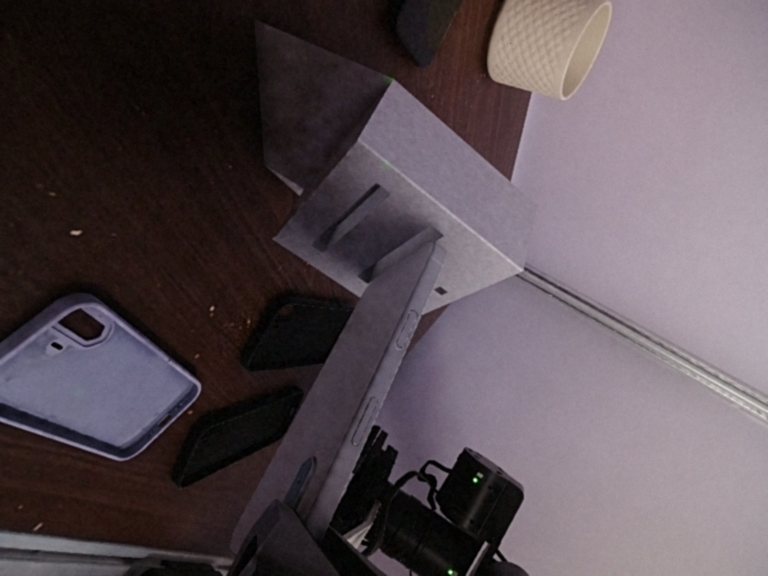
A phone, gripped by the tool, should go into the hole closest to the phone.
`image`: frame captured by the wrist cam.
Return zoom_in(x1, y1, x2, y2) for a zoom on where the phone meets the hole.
zoom_in(130, 126, 580, 576)
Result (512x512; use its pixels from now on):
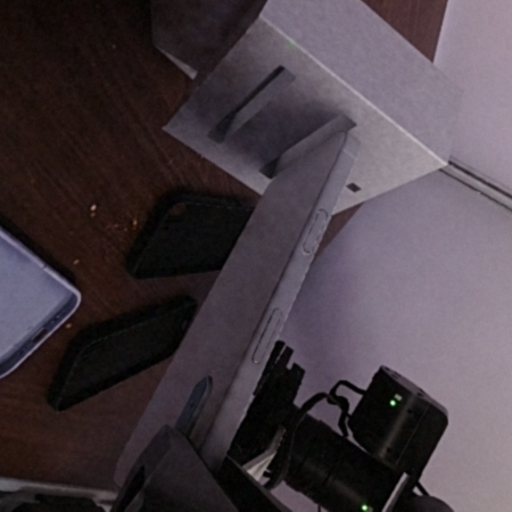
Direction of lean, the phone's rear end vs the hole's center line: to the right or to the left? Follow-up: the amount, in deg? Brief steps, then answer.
Leading end at [314, 156]
50 mm back along its center line: [269, 246]
If it were straight, that would be at [277, 249]
The difference has a component of 7.9 px to the left
At about 2.46 px/mm, that's 7.9 / 2.46 = 3.2 mm
Its rear end leans asin(3.2 / 50) = 4° that way, so its leading end points to the right
Answer: Left, 4°
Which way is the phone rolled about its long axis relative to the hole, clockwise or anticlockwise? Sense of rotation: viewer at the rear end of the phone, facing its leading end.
Anticlockwise
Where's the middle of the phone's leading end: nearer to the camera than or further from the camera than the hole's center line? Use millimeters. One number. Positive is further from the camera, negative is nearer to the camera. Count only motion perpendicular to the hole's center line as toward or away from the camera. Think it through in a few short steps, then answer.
Leading end at [314, 156], hole at [302, 150]
Gap along the axis ≈ 3.0 mm
Pushed straight in, it lands at [316, 151]
Its miss has a component of 4.5 px nearer to the camera
Scale that way ≈ 1.27 px/mm
Offset = 4.5 / 1.27 = 3.5 mm
Answer: -3.5
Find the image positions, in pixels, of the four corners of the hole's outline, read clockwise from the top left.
[257, 170], [342, 112], [358, 124], [270, 179]
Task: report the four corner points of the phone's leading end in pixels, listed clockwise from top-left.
[277, 172], [345, 126], [359, 137], [289, 181]
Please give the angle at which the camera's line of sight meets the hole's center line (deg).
54°
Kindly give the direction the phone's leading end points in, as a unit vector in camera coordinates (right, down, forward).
[0.39, -0.76, 0.52]
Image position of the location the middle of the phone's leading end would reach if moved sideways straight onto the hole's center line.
[299, 155]
